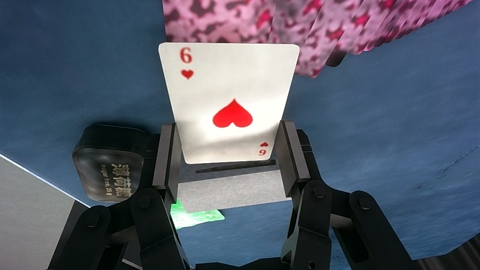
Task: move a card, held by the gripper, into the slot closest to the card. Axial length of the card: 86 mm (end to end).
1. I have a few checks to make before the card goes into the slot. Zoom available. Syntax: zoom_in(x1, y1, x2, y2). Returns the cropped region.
zoom_in(110, 0, 330, 220)
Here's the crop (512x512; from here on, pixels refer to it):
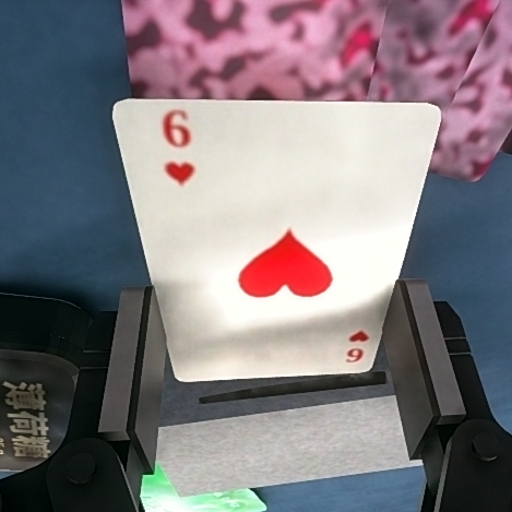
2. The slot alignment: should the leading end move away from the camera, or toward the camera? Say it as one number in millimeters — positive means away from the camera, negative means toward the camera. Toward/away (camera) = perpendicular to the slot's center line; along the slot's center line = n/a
6
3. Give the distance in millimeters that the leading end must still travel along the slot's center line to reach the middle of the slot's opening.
16 mm
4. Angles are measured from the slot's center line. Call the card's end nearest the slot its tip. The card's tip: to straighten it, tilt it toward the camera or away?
Toward, by 5°.
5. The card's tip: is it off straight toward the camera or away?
Away, by 5°.
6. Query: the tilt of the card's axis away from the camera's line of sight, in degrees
32
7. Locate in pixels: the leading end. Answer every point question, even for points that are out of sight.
[275, 376]
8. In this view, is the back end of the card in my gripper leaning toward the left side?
No
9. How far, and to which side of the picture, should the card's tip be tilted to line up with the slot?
8° to the right
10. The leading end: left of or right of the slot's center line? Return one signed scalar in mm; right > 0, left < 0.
-4
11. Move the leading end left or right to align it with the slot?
Right
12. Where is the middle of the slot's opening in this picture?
[292, 387]
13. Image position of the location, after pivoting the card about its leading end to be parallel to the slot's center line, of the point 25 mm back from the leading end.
[260, 320]
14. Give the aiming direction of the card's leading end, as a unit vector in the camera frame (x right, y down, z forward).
[-0.05, 0.63, 0.78]
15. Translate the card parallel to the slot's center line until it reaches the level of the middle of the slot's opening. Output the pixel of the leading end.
[282, 406]
